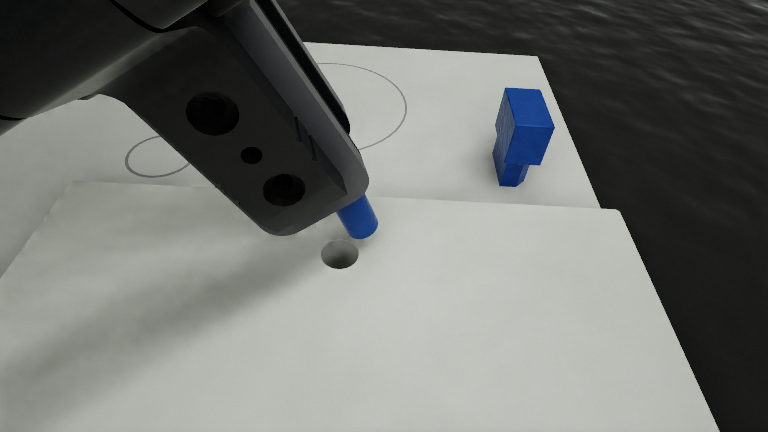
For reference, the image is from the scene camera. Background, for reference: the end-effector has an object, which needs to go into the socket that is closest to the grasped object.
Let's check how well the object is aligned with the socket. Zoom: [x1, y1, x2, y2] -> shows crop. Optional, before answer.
[300, 170, 440, 310]
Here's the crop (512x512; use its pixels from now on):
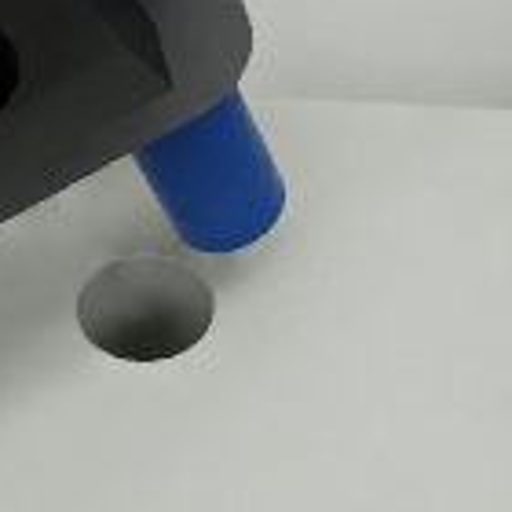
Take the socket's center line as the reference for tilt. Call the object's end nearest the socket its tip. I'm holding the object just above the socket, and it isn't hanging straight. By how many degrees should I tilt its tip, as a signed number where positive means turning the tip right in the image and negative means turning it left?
-19°
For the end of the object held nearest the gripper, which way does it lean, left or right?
left
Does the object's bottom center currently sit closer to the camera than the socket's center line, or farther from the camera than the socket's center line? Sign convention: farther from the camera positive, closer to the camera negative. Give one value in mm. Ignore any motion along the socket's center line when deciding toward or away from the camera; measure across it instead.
+3.8
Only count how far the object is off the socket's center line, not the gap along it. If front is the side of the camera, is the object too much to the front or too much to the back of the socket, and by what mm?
Too much to the back, 3.8 mm.
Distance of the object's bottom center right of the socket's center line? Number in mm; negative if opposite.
+5.6
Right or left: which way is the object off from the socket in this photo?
It's off to the right.
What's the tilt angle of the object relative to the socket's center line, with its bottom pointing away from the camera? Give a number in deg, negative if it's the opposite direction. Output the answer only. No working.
+5
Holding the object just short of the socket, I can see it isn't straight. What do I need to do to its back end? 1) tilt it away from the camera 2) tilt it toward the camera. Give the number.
1
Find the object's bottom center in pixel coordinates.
x=231, y=207
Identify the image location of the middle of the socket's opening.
x=145, y=304
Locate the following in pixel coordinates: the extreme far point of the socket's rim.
x=146, y=253
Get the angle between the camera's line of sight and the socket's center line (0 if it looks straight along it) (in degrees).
39 deg
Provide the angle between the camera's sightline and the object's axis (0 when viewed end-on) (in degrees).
40 deg
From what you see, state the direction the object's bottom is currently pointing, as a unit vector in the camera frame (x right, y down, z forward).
[0.27, 0.58, 0.76]
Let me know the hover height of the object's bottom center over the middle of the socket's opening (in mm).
5.3 mm
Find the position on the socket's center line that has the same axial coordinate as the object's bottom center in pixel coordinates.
x=144, y=252
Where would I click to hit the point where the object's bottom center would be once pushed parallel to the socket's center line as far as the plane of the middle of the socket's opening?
x=229, y=259
